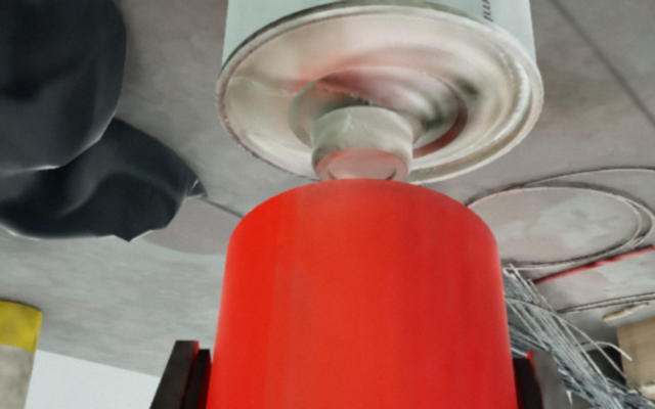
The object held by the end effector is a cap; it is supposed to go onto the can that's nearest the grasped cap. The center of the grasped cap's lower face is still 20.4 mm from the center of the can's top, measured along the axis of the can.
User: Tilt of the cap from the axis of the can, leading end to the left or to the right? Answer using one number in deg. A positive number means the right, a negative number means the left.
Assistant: 0
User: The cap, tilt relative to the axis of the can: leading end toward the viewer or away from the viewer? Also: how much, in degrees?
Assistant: Away, 13°
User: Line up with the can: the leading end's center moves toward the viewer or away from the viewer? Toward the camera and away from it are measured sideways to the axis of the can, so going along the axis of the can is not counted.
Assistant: Toward
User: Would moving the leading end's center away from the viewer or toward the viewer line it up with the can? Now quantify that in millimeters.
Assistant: Toward, 3.9 mm
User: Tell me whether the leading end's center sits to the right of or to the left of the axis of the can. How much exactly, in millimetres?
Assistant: Right, 0.2 mm
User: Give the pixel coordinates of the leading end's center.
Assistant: (361, 266)
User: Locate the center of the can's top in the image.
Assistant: (361, 171)
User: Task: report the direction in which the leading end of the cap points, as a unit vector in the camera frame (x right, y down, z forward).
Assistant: [0.04, -0.78, 0.63]
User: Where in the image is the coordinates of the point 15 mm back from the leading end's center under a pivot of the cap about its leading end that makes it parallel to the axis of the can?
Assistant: (361, 337)
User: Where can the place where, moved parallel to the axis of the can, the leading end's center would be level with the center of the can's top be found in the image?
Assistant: (362, 180)
